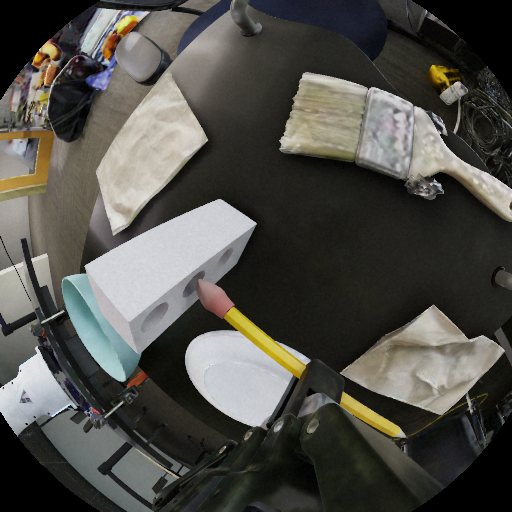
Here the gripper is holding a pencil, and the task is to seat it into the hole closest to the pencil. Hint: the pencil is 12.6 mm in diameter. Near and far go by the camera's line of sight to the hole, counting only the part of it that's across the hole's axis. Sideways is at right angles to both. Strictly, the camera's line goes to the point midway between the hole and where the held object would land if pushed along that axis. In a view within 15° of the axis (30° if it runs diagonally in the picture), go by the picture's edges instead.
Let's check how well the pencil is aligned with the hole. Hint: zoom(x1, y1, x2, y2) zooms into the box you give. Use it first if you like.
zoom(170, 260, 280, 370)
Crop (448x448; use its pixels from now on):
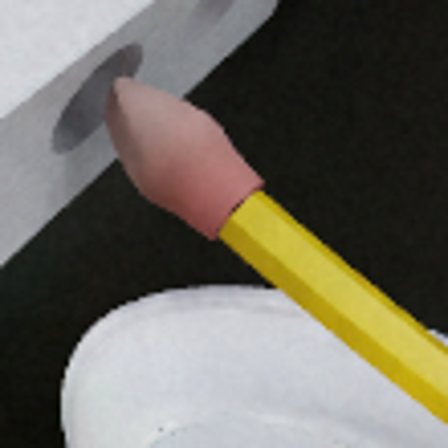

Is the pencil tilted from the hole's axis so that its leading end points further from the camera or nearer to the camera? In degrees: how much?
3° further

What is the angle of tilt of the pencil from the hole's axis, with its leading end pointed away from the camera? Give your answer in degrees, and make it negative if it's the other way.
3

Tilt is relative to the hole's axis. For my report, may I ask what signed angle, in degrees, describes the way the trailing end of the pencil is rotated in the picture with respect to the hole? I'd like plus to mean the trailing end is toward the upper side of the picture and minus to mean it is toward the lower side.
-4°

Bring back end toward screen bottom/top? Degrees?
Toward screen top, 4°

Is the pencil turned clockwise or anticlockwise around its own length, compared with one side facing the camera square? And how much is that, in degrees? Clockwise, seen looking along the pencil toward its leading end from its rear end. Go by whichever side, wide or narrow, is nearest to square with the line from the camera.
34° clockwise
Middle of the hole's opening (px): (97,99)
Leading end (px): (111,94)
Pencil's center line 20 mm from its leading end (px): (229,204)
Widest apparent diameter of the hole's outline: 140 px
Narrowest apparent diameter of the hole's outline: 41 px
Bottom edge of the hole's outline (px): (53,154)
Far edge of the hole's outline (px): (112,111)
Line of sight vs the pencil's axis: 71°
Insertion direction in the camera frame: [-0.80, -0.58, 0.13]
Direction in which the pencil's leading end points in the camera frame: [-0.76, -0.61, 0.21]
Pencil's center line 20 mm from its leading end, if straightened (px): (238,195)
